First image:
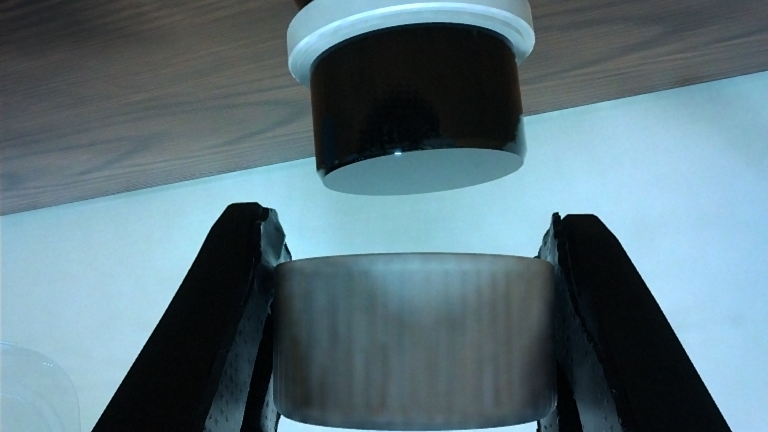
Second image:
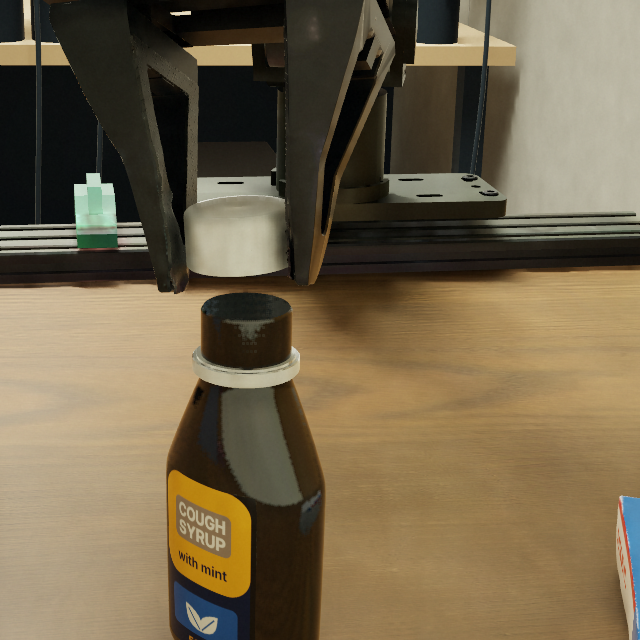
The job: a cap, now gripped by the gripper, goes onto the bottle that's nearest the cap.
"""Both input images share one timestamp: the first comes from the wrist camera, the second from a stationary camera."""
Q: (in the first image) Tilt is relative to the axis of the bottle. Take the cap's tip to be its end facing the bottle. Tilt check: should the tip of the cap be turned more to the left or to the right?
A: left
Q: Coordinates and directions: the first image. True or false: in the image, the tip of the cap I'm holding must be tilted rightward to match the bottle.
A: False
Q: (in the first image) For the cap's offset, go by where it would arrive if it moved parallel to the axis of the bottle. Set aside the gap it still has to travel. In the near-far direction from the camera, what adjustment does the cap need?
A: Move it farther from the camera.
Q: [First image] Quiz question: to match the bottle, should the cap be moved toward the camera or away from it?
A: Away from it
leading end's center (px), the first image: (412, 267)
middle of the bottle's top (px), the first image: (422, 175)
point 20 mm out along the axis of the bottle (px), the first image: (439, 345)
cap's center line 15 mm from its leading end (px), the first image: (414, 407)
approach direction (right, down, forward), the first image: [-0.09, -0.98, 0.16]
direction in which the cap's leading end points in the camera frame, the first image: [-0.01, -0.99, 0.17]
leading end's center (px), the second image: (242, 261)
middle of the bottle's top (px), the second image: (246, 305)
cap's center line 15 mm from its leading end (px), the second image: (238, 208)
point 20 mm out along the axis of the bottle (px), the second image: (247, 235)
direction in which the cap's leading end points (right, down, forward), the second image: [0.05, 0.95, 0.31]
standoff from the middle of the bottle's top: 11.2 mm
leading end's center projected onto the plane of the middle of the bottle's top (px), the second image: (241, 300)
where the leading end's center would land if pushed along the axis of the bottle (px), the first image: (403, 168)
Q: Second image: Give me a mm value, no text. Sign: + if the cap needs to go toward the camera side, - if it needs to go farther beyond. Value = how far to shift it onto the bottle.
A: 4.7
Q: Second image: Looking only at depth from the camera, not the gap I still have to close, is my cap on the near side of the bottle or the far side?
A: It's on the far side.
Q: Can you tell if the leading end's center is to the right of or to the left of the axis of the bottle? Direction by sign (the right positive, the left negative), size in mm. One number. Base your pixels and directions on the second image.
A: -1.4
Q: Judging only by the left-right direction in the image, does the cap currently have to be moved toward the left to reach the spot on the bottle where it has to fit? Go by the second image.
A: No
